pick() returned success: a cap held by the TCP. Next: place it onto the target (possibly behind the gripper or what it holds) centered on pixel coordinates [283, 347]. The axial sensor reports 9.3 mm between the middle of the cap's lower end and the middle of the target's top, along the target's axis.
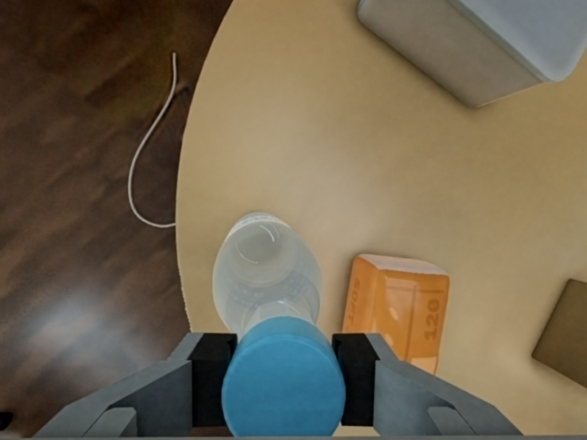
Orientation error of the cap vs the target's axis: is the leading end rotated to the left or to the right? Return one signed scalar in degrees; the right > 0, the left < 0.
+6
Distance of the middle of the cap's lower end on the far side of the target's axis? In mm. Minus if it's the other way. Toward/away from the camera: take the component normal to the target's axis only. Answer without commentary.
+0.2
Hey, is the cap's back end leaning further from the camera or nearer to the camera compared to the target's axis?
Nearer
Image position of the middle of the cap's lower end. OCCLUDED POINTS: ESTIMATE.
x=284, y=366
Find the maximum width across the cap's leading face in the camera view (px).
105
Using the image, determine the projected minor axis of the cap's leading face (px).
102
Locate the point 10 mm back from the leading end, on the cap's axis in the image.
x=284, y=386
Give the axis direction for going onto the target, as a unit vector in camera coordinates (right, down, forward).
[-0.16, -0.09, 0.98]
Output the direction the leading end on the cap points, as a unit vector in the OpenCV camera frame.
[-0.03, 0.02, 1.00]
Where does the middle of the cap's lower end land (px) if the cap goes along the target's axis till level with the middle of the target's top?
x=280, y=349
